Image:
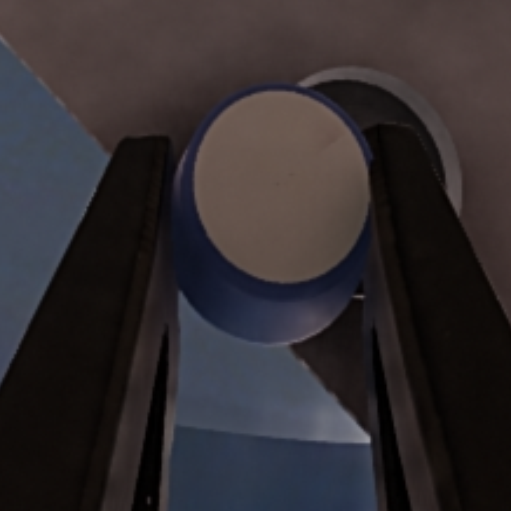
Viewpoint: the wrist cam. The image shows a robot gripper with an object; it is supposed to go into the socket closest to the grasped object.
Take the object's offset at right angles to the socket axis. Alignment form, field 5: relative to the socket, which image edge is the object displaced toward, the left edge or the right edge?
Left edge
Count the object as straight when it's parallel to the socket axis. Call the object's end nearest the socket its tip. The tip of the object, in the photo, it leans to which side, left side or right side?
left
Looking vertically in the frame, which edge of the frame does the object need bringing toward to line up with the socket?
The top edge
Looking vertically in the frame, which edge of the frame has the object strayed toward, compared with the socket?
The bottom edge
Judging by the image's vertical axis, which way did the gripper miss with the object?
Down
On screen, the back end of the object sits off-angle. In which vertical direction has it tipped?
Up
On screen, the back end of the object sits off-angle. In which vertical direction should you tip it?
Down
